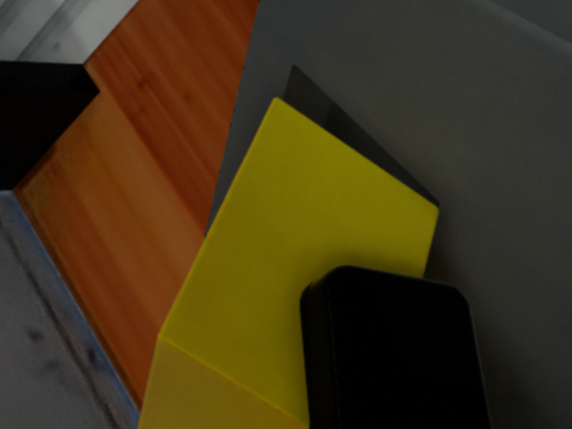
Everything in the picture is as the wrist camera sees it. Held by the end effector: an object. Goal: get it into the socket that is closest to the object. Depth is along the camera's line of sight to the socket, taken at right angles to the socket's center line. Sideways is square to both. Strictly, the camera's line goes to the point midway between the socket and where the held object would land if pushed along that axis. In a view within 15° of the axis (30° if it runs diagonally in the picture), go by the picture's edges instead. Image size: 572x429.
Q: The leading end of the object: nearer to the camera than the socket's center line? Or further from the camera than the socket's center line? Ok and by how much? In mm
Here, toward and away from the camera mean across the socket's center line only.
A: 2.4 mm nearer

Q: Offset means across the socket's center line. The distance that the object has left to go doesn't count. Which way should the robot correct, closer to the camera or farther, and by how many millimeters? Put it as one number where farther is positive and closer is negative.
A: +2.4 mm

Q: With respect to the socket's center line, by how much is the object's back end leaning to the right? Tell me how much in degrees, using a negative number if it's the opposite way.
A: 14

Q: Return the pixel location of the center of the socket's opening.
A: (335, 216)

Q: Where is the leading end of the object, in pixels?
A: (327, 236)

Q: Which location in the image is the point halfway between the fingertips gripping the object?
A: (298, 336)

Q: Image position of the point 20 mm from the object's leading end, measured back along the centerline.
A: (287, 344)

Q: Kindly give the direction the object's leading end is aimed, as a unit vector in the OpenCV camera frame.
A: [0.25, -0.62, 0.75]

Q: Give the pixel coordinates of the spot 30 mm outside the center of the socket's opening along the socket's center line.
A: (228, 354)

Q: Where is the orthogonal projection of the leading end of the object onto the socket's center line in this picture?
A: (317, 240)
